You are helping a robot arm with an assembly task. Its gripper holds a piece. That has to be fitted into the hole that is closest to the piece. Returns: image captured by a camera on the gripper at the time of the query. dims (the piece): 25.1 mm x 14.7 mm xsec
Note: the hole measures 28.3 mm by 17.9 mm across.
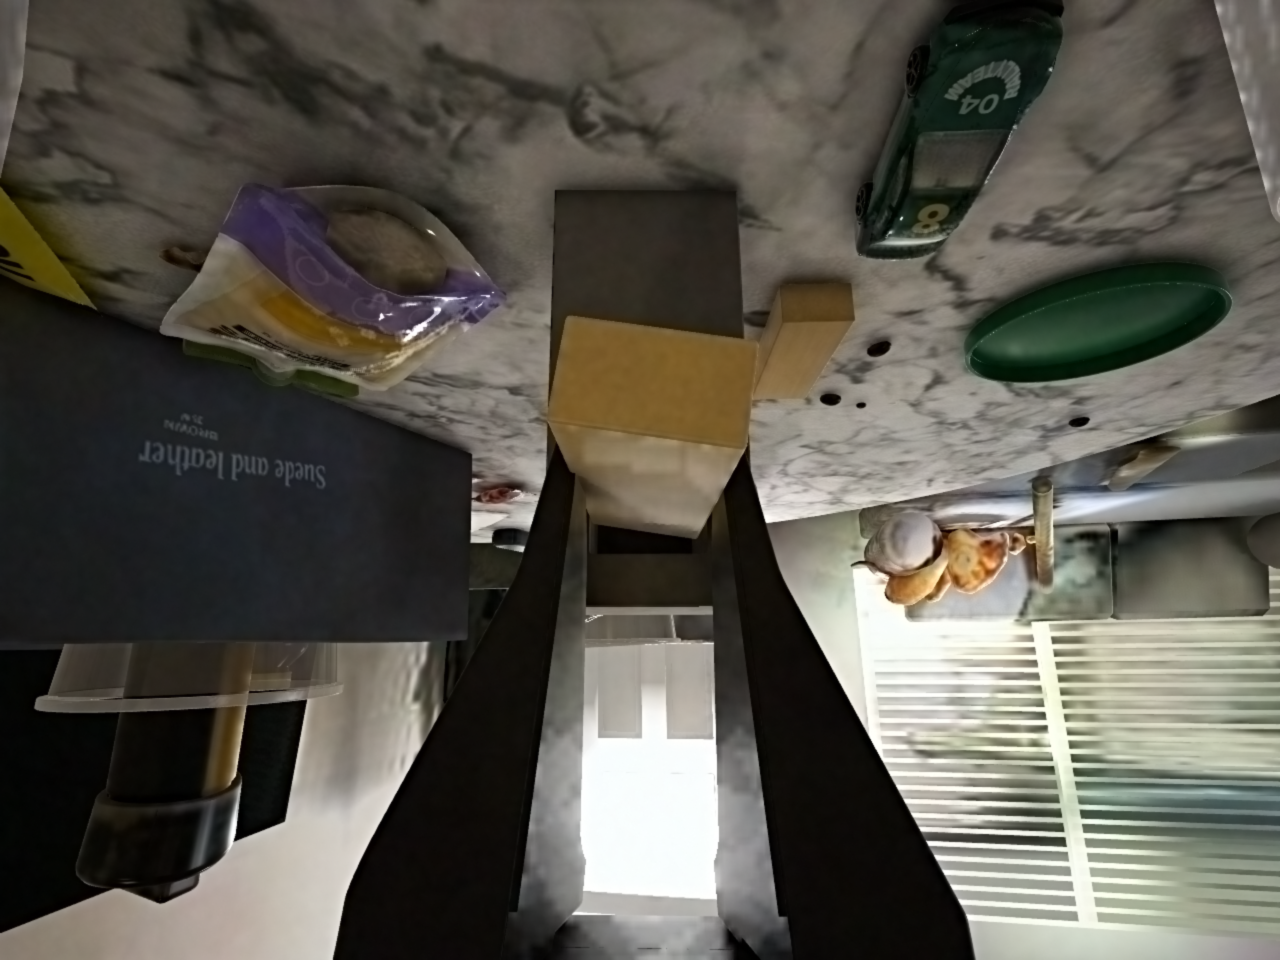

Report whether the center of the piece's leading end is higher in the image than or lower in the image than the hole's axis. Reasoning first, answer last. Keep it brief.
Leading end at [649, 501], hole at [648, 516]
Gap along the axis ≈ 2.7 mm
Pushed straight in, it lands at [648, 504]
Its miss has a component of 12.5 px toward the top of the picture
Scale that way ≈ 4.06 px/mm
Offset = 12.5 / 4.06 = 3.1 mm
Answer: higher
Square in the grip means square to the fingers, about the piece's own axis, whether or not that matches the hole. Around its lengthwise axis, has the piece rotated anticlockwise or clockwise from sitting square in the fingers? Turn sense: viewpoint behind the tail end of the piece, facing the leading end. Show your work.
Across its leading end, its midline runs from [597, 494] to [701, 509]
Square in the fingers, that would run from [596, 501] to [701, 501]
So it's rolled about 8° clockwise
Answer: clockwise
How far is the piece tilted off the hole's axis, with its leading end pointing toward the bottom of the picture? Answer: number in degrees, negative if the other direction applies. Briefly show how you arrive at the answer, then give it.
Leading end at [649, 501]
50 mm back along its center line: [651, 438]
If it were straight, that would be at [657, 437]
The difference has a component of 0.4 px toward the bottom of the picture
At about 5.89 px/mm, that's 0.4 / 5.89 = 0.1 mm
Its tail end leans asin(0.1 / 50) = 0° that way
Answer: 0
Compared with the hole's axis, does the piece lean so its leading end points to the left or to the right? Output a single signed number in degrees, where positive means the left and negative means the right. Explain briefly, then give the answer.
Leading end at [649, 501]
50 mm back along its center line: [651, 438]
If it were straight, that would be at [657, 437]
The difference has a component of 6.1 px to the left
At about 6.17 px/mm, that's 6.1 / 6.17 = 1.0 mm
Its tail end leans asin(1.0 / 50) = 1° that way, so its leading end points to the right
Answer: -1
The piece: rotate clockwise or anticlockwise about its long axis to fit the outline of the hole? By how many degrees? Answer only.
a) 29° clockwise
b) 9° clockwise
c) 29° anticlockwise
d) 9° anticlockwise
d
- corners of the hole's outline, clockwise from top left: [590, 480], [705, 480], [707, 553], [588, 553]
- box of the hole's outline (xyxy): [588, 480, 707, 553]
